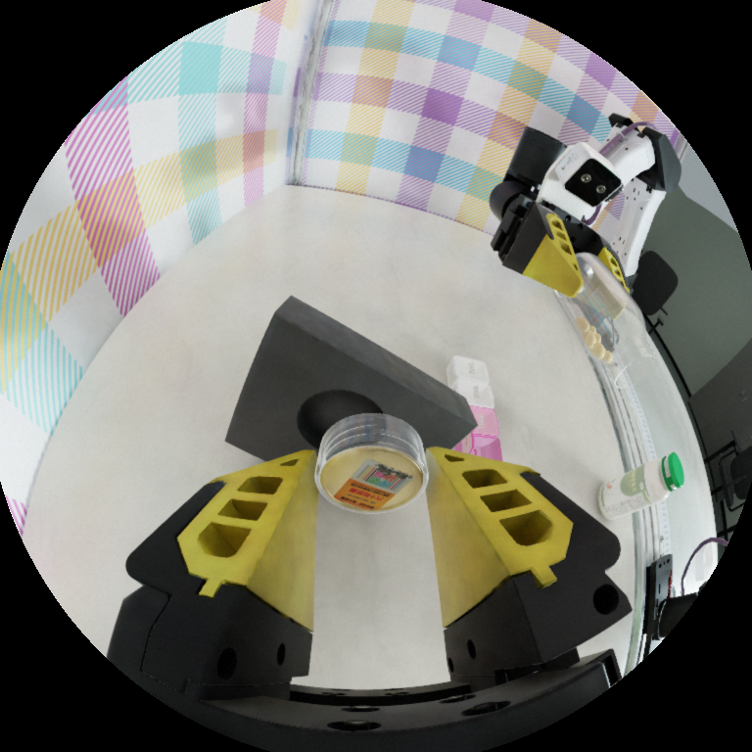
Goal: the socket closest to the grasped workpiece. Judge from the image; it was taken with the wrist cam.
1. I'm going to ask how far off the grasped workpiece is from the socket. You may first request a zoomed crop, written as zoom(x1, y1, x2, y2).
zoom(290, 280, 560, 550)
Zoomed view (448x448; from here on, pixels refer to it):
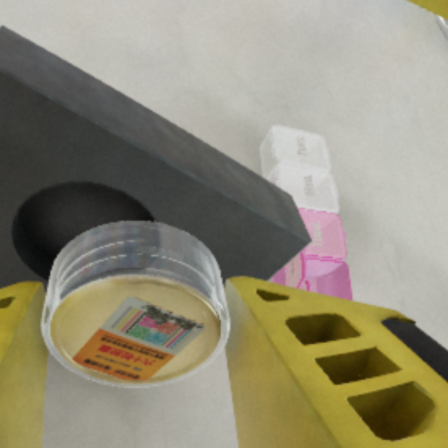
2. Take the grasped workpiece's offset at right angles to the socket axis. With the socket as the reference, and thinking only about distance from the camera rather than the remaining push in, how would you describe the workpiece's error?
Closer to the camera than the target
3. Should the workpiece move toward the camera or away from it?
away
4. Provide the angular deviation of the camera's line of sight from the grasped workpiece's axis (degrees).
44.8°
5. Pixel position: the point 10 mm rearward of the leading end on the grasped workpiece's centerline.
(135,321)
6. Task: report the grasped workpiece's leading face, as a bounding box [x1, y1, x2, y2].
[50, 219, 220, 340]
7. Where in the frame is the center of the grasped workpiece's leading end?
(135,288)
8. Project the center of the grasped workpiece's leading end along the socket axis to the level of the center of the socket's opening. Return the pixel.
(135,233)
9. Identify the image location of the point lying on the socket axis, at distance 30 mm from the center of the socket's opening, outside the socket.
(74,336)
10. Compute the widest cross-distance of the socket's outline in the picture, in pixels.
149 px
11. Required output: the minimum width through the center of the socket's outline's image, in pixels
108 px
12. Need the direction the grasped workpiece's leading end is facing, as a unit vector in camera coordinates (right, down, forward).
[-0.02, -0.47, 0.88]
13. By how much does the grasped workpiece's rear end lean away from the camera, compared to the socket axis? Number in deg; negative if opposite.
-4.4
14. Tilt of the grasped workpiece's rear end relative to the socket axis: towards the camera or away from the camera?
towards
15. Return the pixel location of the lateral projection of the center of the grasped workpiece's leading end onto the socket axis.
(78,296)
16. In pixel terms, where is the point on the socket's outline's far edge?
(84,290)
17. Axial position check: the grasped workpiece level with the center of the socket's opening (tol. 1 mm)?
no
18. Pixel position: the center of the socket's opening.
(85,242)
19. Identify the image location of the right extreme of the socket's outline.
(159,247)
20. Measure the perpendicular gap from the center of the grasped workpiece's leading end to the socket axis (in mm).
14 mm
